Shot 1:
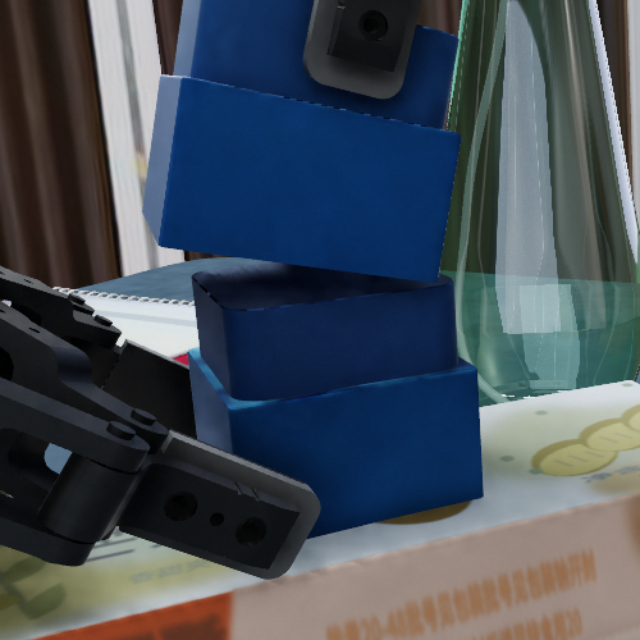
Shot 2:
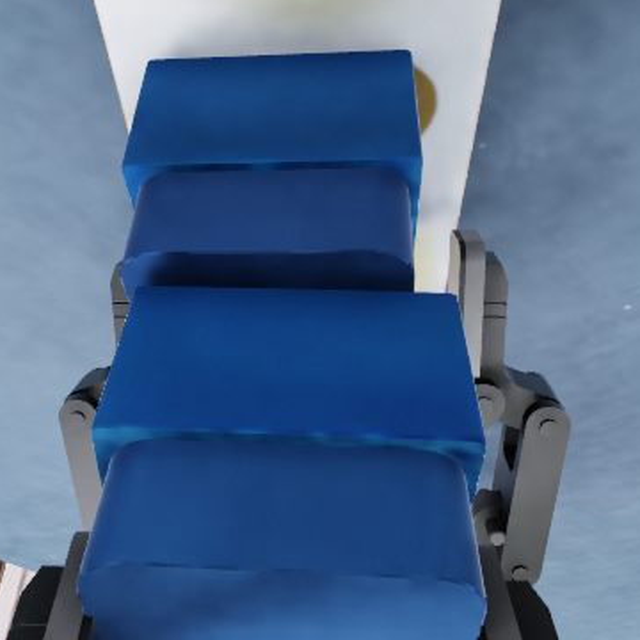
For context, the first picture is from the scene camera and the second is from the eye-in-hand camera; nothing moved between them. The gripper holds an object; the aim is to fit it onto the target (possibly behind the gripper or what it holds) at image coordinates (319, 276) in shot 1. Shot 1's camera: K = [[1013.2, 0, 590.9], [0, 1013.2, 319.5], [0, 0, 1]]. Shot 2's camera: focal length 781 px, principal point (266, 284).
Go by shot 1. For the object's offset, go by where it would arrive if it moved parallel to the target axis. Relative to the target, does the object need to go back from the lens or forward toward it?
Back from the lens, 6 mm.

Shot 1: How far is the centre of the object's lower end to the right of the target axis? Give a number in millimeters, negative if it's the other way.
-9

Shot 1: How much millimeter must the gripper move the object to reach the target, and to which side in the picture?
9 mm to the right

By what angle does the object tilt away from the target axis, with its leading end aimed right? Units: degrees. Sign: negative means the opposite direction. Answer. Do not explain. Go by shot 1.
-13

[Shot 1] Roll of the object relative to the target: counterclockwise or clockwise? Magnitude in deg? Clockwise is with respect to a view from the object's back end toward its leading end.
3 degrees clockwise

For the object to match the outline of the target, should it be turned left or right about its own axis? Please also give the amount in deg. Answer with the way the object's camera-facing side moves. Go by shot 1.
3 degrees right
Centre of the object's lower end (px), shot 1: (283, 246)
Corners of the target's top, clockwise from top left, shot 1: (185, 271), (389, 249), (465, 282), (226, 313)
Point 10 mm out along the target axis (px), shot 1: (316, 240)
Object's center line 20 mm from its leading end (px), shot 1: (295, 169)
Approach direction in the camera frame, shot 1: [0.02, 0.97, 0.24]
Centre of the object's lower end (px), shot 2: (293, 403)
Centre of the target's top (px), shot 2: (273, 340)
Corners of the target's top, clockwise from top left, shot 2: (108, 253), (419, 249), (404, 409), (166, 407)
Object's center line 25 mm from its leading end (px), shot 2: (288, 496)
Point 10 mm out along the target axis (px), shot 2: (270, 379)
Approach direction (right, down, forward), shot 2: [0.06, -0.78, 0.62]
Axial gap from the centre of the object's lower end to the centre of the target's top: 10 mm
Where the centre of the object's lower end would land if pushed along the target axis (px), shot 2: (295, 364)
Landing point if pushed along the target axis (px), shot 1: (287, 283)

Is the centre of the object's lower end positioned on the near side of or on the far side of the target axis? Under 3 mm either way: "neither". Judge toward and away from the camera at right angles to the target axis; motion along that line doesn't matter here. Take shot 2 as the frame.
Far side
